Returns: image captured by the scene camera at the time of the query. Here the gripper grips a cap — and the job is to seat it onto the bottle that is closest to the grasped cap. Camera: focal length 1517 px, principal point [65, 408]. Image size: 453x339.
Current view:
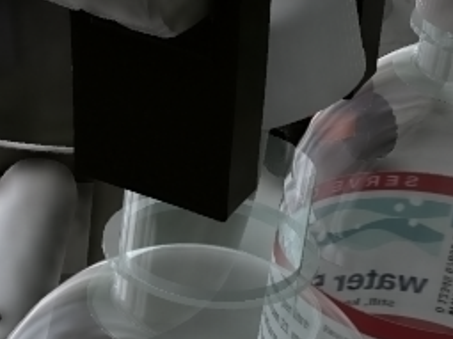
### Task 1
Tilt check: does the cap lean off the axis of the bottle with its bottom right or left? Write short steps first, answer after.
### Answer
Bottom at [250, 82]
10 mm back along its center line: [237, 4]
If it were straight, that would be at [261, 3]
The difference has a component of 24.4 px left
At about 8.55 px/mm, that's 24.4 / 8.55 = 2.9 mm
Its rear end leans asin(2.9 / 10) = 17° that way, so its bottom points right
Answer: Right
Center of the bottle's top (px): [211, 241]
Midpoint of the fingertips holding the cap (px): [236, 126]
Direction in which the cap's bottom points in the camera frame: [0.23, 0.80, 0.56]
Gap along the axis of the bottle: 22.6 mm
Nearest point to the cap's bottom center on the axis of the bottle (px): [233, 80]
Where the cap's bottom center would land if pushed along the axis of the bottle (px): [228, 244]
